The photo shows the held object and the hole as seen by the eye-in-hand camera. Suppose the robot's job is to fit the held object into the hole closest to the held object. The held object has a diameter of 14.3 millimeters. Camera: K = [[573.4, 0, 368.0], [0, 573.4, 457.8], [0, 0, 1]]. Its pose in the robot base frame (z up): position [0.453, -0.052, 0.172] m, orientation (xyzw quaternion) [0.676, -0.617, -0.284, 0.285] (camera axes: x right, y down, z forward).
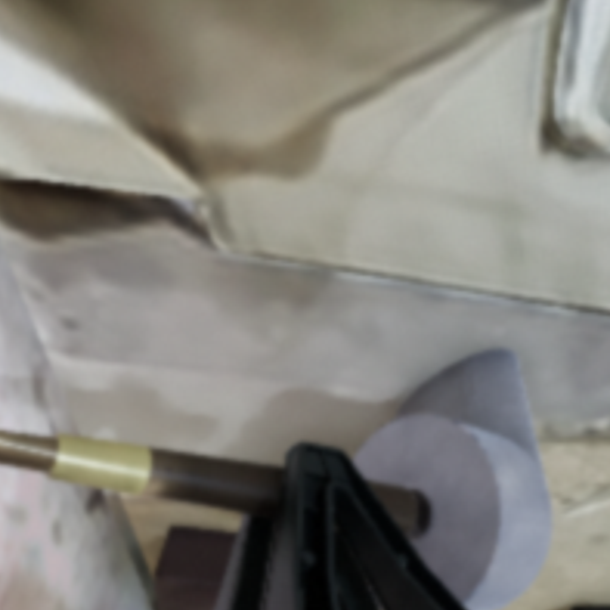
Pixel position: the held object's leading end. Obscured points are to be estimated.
[400, 512]
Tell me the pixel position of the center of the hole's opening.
[409, 514]
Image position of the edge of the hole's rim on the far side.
[389, 512]
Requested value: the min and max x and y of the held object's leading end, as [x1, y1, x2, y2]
[382, 486, 420, 538]
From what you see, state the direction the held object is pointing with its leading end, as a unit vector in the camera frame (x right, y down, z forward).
[0.74, 0.17, 0.65]
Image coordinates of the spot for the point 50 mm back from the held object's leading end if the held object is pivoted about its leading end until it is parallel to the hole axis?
[251, 496]
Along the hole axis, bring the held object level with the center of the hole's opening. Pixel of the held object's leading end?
[424, 515]
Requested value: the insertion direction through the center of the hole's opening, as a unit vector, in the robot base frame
[-0.59, -0.69, -0.42]
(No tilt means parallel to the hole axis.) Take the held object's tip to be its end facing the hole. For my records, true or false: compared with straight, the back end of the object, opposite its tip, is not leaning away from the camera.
False
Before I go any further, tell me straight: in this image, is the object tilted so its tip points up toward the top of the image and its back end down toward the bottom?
No
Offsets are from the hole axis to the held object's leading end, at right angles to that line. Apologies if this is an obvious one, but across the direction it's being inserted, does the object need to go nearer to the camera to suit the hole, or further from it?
further
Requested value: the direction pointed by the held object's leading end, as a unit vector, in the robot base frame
[-0.54, -0.77, -0.34]
